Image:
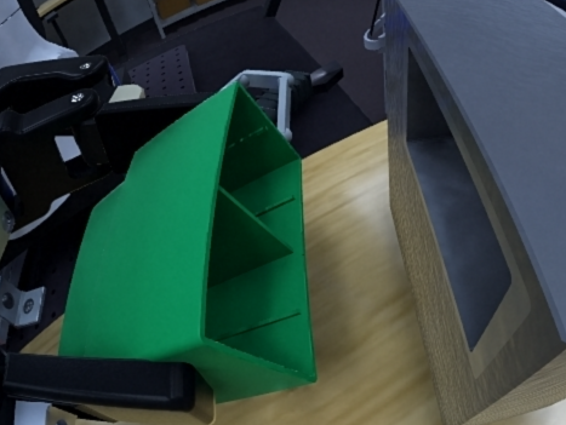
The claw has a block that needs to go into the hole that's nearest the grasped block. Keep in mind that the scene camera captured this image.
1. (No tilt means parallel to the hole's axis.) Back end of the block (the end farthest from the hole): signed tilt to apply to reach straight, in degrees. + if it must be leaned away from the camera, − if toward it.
-16°
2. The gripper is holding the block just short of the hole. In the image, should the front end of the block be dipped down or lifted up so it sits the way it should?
down
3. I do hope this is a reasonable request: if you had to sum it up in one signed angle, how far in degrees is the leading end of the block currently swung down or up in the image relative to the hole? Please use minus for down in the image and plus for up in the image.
+12°
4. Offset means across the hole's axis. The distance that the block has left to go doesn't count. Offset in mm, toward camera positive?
2.0 mm
